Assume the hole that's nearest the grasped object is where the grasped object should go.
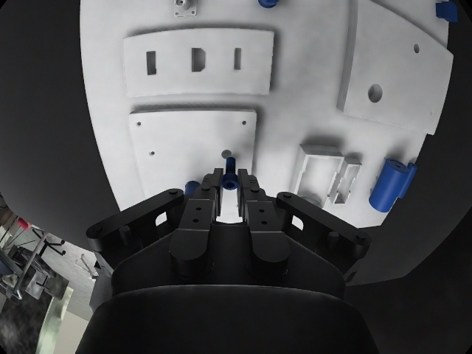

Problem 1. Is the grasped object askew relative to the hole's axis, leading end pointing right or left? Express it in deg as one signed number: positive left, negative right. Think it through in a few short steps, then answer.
Leading end at (230, 160)
20 mm back along its center line: (230, 177)
If it were straight, that would be at (231, 172)
The difference has a component of 0.5 px left
At about 1.25 px/mm, that's 0.5 / 1.25 = 0.4 mm
Its back end leans asin(0.4 / 20) = 1° that way, so its leading end points right
=> -1
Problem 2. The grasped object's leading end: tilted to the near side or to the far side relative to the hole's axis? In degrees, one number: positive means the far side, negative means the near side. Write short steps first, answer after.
If it were straight, the grasped object would be seen about 30° from end-on
It's seen about 44° from end-on
Its back end leans 44 - 30 = 14° to the far side, so its leading end points to the near side
=> -14
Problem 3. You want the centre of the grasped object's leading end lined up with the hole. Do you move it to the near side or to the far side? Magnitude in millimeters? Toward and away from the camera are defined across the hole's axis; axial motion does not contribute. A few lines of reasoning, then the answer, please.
Leading end at (230, 160), hole at (226, 154)
Gap along the axis ≈ 2.4 mm
Pushed straight in, it lands at (230, 158)
Its miss has a component of 4.1 px to the far side
Scale that way ≈ 0.99 px/mm
Offset = 4.1 / 0.99 = 4.1 mm
=> Near side, 4.1 mm
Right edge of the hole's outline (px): (231, 154)
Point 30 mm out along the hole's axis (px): (226, 173)
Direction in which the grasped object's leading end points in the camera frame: [0.00, -0.76, 0.65]
